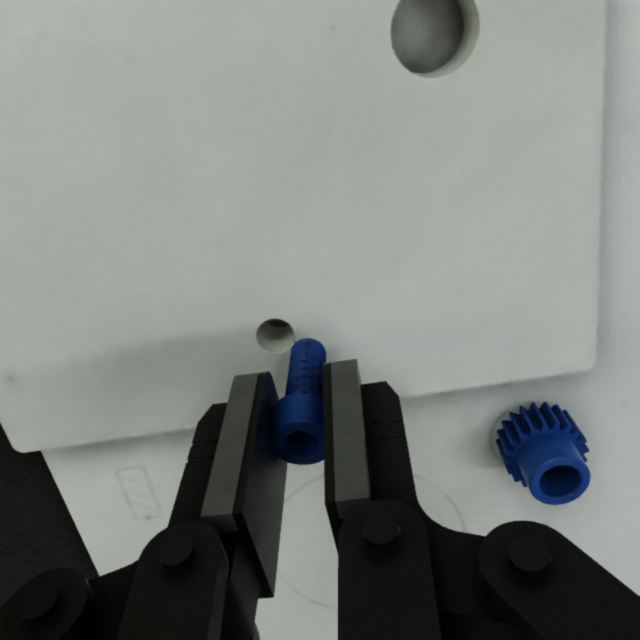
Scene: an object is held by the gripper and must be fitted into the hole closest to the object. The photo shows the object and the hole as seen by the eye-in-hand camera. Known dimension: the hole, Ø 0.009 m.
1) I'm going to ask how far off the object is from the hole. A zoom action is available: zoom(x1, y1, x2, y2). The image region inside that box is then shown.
zoom(260, 270, 460, 470)
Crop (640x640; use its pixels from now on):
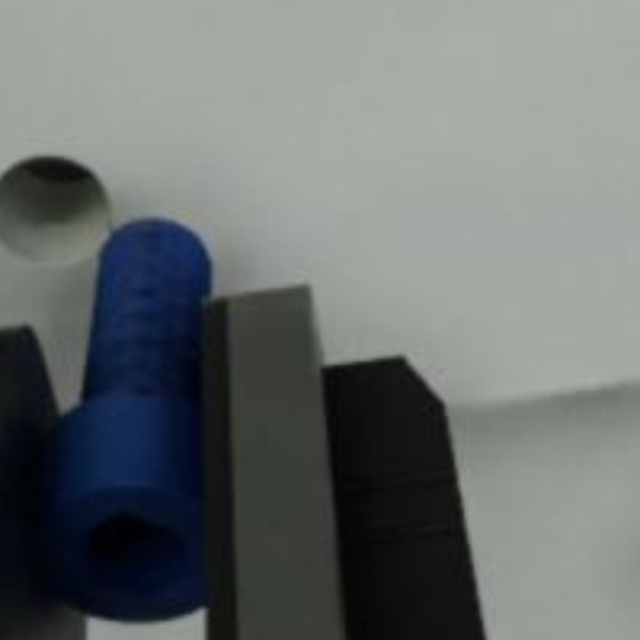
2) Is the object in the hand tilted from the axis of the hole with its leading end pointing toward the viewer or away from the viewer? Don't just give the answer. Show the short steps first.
If it were straight, the object would be seen about 29° from end-on
It's seen about 41° from end-on
Its rear end leans 41 - 29 = 12° away from the viewer, so its leading end points toward the viewer
Answer: Toward
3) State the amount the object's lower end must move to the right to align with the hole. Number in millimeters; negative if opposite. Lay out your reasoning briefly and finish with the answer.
Leading end at (155, 262), hole at (49, 212)
Gap along the axis ≈ 4.9 mm
Pushed straight in, it lands at (157, 230)
Its miss has a component of 108.9 px to the right
Scale that way ≈ 13.41 px/mm
Offset = 108.9 / 13.41 = 8.1 mm
Answer: -8.1
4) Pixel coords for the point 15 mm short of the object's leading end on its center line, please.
(146, 409)
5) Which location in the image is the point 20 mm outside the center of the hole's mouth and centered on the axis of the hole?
(28, 353)
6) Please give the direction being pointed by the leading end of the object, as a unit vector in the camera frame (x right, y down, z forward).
[0.03, -0.61, 0.79]
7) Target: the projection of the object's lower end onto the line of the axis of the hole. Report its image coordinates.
(44, 243)
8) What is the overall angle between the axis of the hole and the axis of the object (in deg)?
12
